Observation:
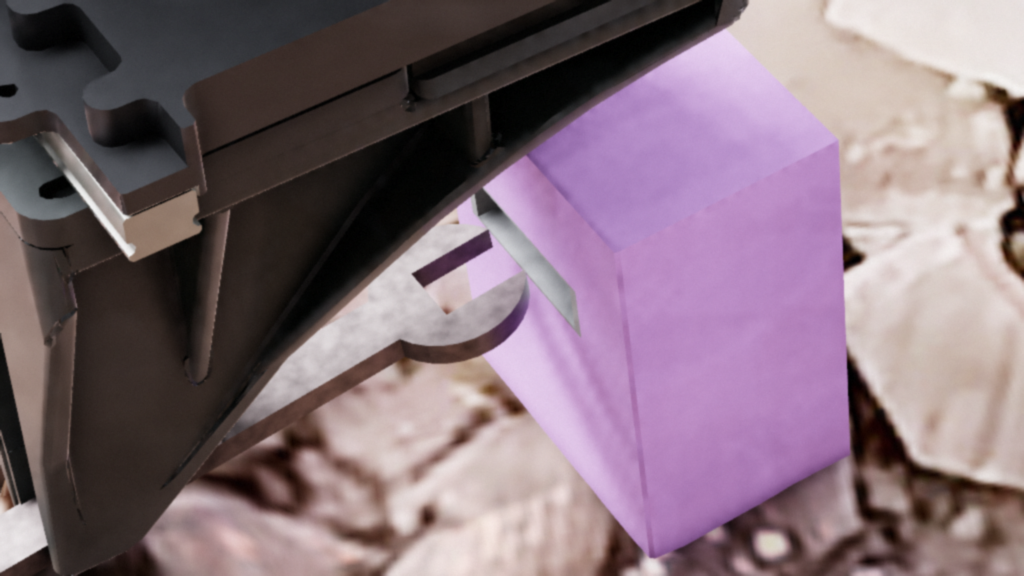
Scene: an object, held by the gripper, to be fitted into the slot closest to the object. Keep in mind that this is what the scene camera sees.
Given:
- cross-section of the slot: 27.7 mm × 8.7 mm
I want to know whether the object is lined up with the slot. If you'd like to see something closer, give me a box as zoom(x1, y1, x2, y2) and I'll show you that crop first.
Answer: zoom(130, 0, 690, 560)
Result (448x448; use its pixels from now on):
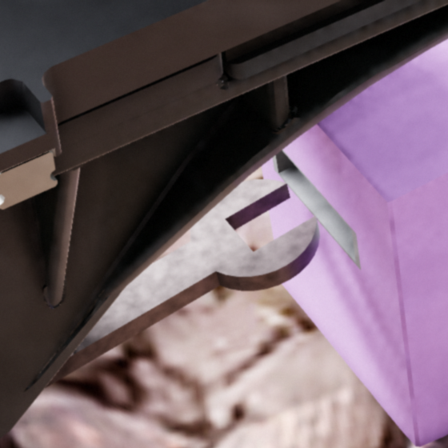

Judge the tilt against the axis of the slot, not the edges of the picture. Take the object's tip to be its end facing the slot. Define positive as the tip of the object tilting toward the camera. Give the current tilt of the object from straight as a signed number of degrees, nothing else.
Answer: 2

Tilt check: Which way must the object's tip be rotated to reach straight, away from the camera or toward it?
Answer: The tip must be rotated 2° away from the camera.

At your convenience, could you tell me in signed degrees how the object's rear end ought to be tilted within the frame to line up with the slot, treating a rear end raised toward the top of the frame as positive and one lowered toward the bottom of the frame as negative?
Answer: +3°

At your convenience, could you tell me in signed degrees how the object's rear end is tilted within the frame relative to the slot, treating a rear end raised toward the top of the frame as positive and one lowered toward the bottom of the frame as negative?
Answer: -3°

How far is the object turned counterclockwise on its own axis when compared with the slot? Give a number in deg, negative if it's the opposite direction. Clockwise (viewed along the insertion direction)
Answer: 0
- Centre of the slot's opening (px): (314, 200)
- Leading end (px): (303, 206)
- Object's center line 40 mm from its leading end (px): (113, 316)
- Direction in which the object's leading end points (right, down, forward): [0.84, -0.49, 0.25]
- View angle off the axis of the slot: 73°
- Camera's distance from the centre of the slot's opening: 43.9 cm
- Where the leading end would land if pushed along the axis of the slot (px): (314, 200)
